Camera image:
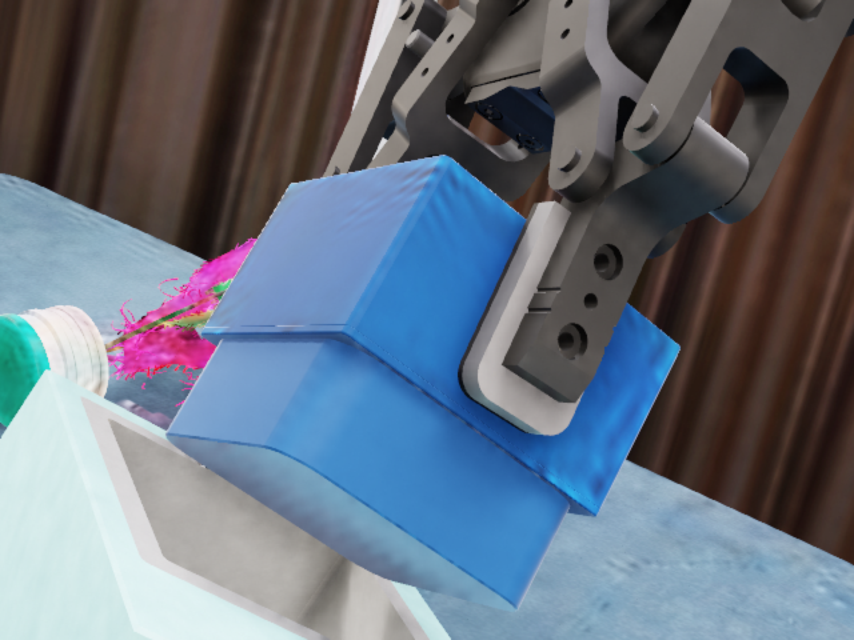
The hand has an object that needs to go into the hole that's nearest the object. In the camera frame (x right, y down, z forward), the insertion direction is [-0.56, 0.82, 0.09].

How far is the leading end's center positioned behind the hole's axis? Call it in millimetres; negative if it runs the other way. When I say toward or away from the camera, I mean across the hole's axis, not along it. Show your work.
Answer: Leading end at x=334, y=521, hole at x=272, y=551
Gap along the axis ≈ 15.2 mm
Pushed straight in, it lands at x=290, y=585
Its miss has a component of 18.3 px toward the viewer
Scale that way ≈ 1.37 px/mm
Offset = 18.3 / 1.37 = 13.4 mm
Answer: -13.4
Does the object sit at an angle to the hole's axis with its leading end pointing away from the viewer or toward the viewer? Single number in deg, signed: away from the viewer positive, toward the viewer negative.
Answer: -22
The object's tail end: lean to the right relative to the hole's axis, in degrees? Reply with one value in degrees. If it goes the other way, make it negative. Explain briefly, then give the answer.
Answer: Leading end at x=334, y=521
50 mm back along its center line: x=455, y=302
If it were straight, that would be at x=482, y=304
The difference has a component of 23.2 px to the left
At about 5.18 px/mm, that's 23.2 / 5.18 = 4.5 mm
Its tail end leans asin(4.5 / 50) = 5° that way, so its leading end points to the right
Answer: -5
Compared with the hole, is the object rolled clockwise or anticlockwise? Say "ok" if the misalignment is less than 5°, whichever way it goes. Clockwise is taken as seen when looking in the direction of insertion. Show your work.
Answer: Across its leading end, its midline runs from x=211, y=440 to x=447, y=596
Matched to the hole, that would run from x=212, y=440 to x=446, y=595
So it's rolled about 1° clockwise
Answer: ok
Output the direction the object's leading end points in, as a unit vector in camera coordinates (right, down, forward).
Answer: [-0.46, 0.84, -0.29]
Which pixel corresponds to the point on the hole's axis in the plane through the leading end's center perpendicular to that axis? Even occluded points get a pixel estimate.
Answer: x=314, y=489
